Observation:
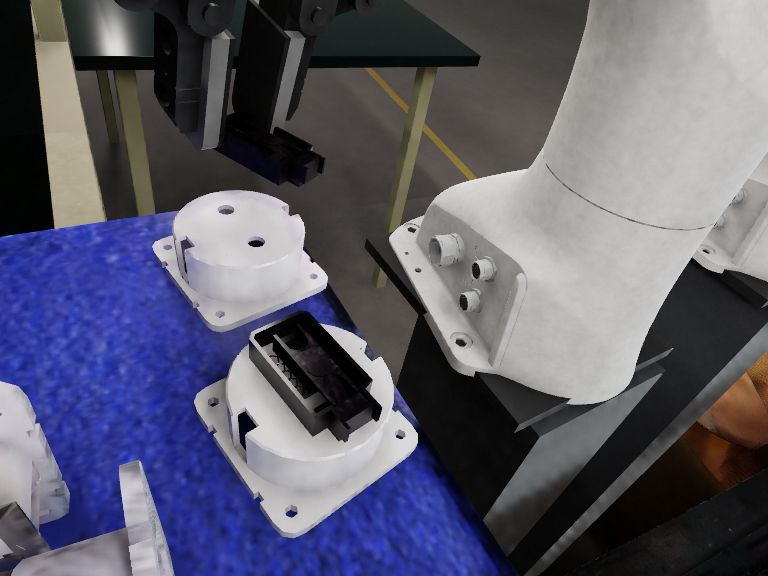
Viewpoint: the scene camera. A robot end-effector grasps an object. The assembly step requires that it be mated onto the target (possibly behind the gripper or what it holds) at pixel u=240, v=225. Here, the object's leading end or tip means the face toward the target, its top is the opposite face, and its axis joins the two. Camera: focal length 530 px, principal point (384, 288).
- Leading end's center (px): (264, 158)
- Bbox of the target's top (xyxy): [172, 189, 305, 267]
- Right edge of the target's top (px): (305, 227)
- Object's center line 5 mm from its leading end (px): (266, 144)
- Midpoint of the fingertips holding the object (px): (228, 109)
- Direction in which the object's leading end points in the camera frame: [-0.25, 0.72, 0.65]
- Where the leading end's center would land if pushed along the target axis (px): (263, 205)
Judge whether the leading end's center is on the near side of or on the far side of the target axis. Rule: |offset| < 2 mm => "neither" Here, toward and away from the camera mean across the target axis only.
Far side
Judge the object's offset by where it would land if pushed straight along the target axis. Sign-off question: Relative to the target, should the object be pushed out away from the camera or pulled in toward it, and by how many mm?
In toward the camera, 12 mm
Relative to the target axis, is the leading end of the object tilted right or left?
Left
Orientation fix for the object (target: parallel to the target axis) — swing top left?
Yes
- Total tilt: 4°
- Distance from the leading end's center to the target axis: 14 mm
